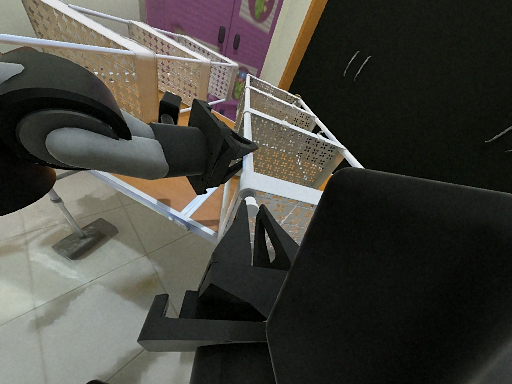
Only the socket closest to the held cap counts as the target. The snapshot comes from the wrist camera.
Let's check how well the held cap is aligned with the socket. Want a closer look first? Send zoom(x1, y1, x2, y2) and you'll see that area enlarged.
zoom(180, 170, 280, 270)
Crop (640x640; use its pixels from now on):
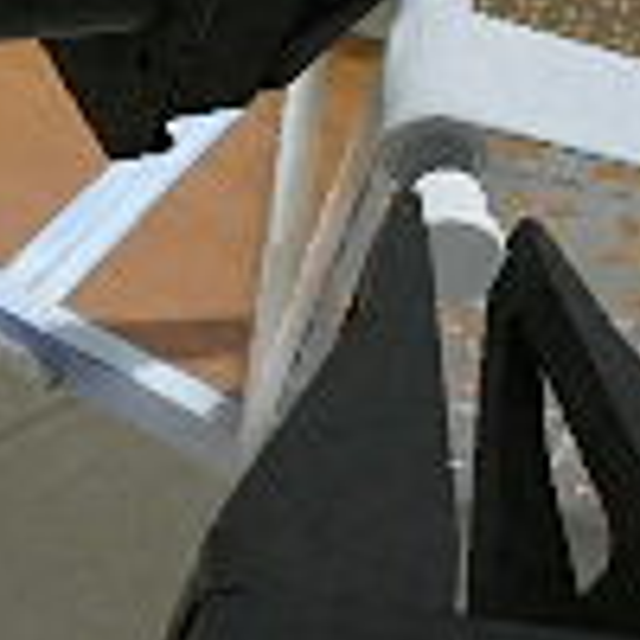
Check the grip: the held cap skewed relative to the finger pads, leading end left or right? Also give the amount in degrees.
0°
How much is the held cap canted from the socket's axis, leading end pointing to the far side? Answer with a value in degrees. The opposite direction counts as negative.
7
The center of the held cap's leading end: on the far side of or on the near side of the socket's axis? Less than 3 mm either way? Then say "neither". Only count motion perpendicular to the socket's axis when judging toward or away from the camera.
neither
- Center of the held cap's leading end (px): (445, 197)
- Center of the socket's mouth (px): (435, 159)
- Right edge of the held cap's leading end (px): (483, 196)
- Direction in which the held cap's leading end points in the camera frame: [-0.05, -0.60, 0.80]
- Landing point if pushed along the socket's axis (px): (445, 162)
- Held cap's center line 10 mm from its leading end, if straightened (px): (446, 242)
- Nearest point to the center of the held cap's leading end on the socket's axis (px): (435, 195)
